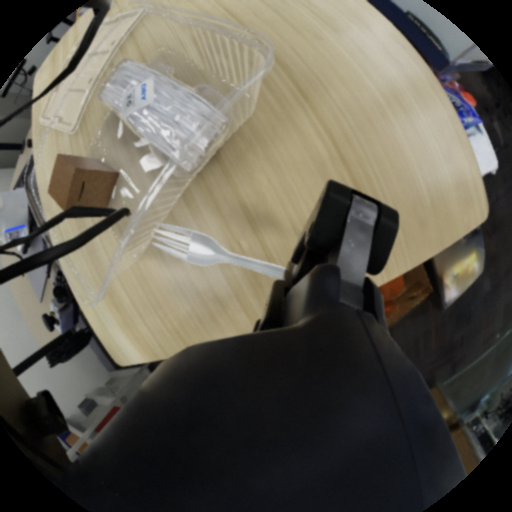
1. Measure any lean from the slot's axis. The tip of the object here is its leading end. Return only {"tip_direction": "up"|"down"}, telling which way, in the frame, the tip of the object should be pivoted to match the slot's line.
{"tip_direction": "up"}

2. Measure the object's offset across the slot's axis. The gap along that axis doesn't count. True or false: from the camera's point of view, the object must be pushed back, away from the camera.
True

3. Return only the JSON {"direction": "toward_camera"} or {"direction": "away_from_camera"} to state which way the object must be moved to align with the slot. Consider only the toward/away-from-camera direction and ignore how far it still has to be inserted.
{"direction": "away_from_camera"}

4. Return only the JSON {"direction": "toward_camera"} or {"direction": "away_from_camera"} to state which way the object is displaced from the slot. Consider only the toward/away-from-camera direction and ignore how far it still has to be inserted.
{"direction": "toward_camera"}

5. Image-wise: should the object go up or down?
Down

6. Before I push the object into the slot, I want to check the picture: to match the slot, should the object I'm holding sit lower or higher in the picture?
lower

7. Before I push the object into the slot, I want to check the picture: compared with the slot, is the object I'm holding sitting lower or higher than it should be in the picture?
higher
